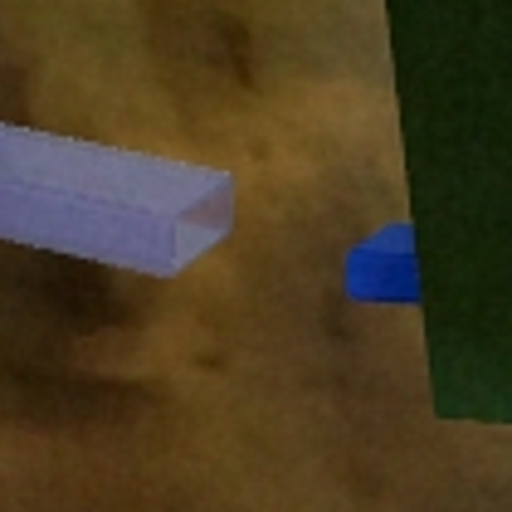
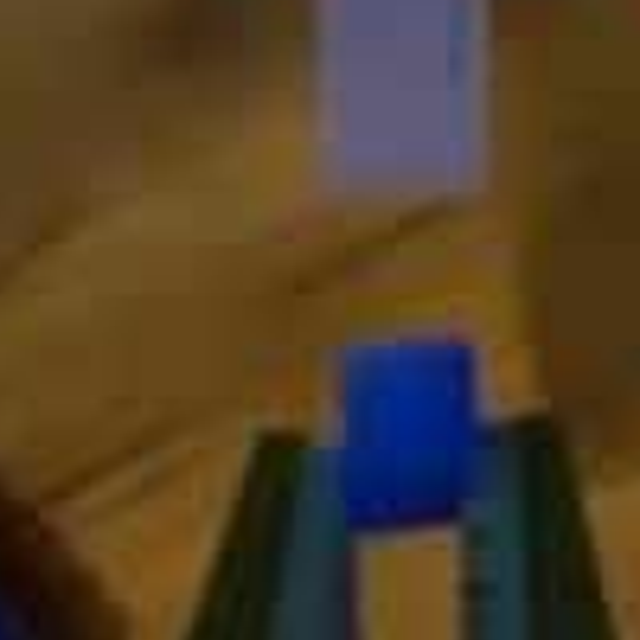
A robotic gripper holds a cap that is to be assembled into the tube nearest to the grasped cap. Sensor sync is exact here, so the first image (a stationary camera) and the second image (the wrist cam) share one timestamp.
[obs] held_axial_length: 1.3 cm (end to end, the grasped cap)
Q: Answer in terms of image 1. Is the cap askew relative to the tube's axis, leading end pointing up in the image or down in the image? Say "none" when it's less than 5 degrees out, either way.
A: Down

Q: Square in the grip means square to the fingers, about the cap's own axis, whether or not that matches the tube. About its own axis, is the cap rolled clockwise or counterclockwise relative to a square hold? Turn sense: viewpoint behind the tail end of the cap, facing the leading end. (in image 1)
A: Clockwise

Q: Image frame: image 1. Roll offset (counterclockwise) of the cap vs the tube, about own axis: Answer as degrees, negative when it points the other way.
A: -5

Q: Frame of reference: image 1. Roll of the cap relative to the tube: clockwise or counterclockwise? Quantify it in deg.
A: Clockwise, 5 degrees

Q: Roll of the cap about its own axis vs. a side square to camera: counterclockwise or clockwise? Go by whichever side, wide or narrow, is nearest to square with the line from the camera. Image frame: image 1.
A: Counterclockwise
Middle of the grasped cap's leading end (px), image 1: [368, 260]
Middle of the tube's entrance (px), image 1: [203, 225]
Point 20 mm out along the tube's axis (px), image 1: [471, 286]
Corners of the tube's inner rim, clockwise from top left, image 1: [175, 221], [232, 181], [229, 229], [172, 271]
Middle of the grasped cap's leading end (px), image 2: [404, 348]
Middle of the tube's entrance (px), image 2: [401, 184]
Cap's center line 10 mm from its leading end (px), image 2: [412, 482]
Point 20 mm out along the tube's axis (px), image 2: [403, 442]
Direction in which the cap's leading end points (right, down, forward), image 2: [-0.02, -0.95, -0.31]
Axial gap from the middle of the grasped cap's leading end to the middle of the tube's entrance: 12 mm
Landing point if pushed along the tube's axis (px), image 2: [403, 185]
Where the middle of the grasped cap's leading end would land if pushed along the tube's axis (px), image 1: [203, 223]

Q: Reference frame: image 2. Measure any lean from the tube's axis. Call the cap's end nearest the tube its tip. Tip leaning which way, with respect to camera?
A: Away from the camera.

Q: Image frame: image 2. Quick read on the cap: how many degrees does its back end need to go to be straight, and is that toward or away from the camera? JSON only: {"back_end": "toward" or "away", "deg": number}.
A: {"back_end": "away", "deg": 9}

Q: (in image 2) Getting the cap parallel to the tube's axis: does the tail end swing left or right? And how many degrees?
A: Left, 3 degrees
